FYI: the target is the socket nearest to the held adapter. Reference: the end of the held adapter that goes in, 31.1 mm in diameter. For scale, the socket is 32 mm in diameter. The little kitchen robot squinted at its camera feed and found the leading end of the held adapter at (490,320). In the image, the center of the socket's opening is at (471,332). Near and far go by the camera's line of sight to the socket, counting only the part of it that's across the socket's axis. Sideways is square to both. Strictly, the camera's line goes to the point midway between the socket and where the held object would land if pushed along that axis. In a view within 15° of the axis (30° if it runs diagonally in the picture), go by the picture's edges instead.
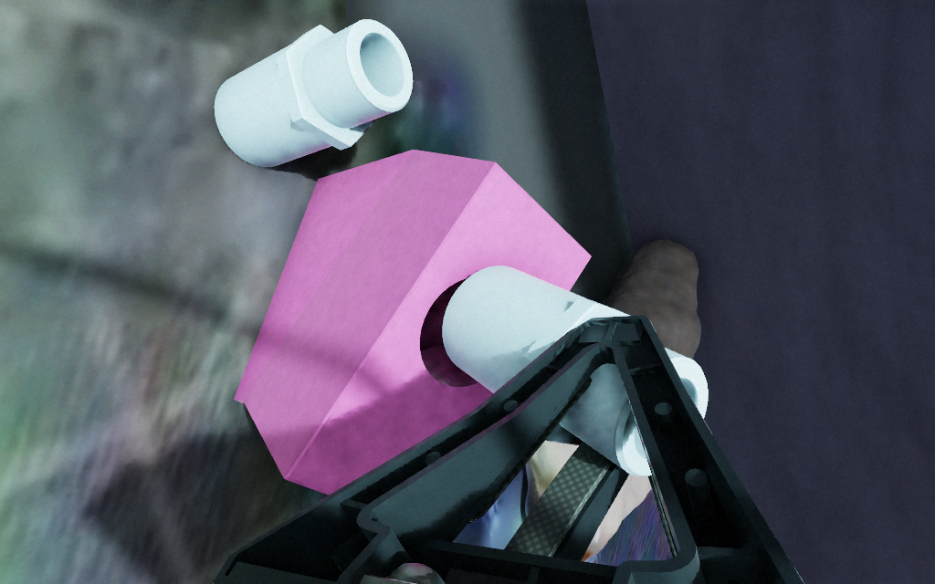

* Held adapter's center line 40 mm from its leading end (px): (591,377)
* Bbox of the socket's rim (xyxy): [419, 276, 518, 386]
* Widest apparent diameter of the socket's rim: 117 px
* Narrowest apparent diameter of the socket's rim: 91 px
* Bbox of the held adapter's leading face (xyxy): [441, 265, 535, 372]
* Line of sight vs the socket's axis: 38 degrees
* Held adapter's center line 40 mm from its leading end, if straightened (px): (591,375)
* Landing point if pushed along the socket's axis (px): (486,317)
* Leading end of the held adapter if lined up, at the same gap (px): (476,335)

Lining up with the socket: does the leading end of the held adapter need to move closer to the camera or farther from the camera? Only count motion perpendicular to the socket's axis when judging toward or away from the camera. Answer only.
Closer

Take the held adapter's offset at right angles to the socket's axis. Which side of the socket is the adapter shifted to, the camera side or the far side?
The far side, 1.8 mm.

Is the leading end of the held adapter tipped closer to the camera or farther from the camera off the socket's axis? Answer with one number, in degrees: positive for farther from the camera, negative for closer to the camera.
0

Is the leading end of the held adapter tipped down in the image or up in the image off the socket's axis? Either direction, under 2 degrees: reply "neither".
neither
